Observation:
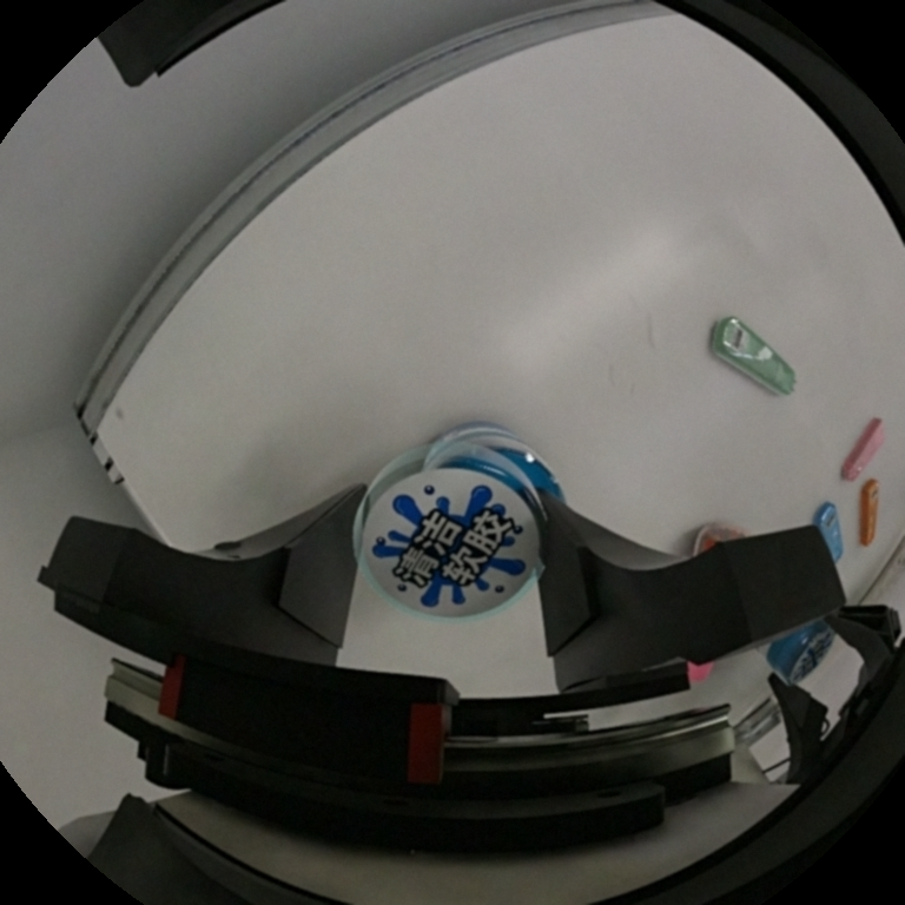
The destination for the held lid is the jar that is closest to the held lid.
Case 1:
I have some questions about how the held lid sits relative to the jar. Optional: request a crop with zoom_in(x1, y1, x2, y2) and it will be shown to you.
zoom_in(180, 250, 650, 720)
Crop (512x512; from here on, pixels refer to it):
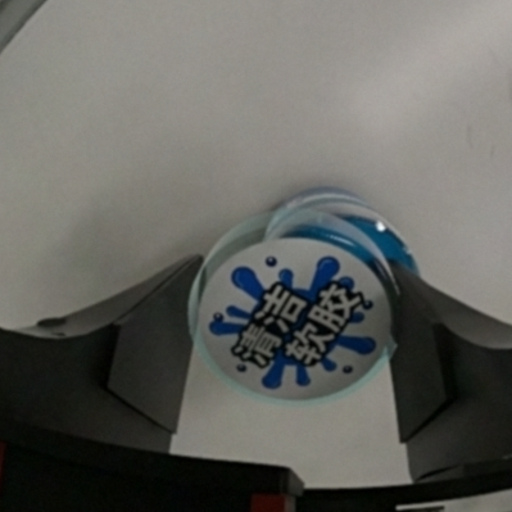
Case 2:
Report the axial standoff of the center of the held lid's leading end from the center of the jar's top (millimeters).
12 mm
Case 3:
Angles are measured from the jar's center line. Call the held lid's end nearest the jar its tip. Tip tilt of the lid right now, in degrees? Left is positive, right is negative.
-2°
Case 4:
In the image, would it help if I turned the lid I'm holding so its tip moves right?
No
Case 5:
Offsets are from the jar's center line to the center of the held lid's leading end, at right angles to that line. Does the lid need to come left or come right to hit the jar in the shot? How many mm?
Right, 15 mm
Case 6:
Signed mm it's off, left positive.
15 mm
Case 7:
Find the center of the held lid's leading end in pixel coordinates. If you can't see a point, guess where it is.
(295, 303)
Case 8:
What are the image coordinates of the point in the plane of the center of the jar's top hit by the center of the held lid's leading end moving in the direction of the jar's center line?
(295, 290)
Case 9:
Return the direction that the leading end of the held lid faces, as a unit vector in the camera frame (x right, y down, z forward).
[0.02, -0.30, 0.95]
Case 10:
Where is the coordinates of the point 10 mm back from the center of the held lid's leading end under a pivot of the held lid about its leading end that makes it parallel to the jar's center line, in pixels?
(295, 317)
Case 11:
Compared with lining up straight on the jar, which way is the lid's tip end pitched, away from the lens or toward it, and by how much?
Toward the lens, 5°
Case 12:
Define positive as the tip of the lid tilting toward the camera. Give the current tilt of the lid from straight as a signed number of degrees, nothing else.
5
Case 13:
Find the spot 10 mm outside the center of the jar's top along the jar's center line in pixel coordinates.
(342, 312)
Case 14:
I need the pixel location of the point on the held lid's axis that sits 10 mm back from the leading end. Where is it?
(294, 319)
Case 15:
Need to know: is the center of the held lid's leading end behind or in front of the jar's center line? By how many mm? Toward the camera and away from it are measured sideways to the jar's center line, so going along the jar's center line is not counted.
in front, 7 mm
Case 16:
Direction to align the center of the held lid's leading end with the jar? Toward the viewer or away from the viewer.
away
